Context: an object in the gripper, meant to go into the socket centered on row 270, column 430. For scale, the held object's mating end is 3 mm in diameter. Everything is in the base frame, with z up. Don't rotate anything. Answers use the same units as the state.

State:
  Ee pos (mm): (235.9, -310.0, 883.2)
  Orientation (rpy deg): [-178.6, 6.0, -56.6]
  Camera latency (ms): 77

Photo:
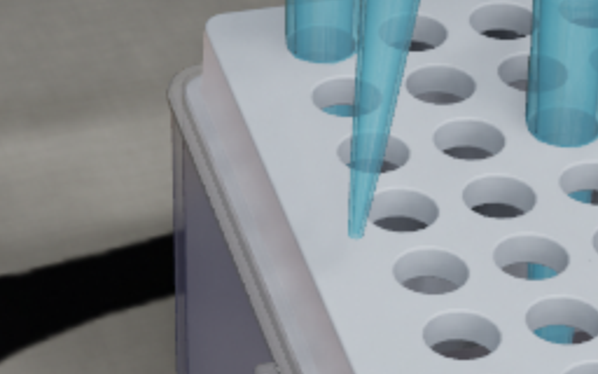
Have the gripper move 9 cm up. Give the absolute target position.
(235.9, -310.0, 973.2)
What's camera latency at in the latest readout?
77 ms
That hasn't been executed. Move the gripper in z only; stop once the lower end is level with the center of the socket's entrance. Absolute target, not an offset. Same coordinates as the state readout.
(235.9, -310.0, 875.9)
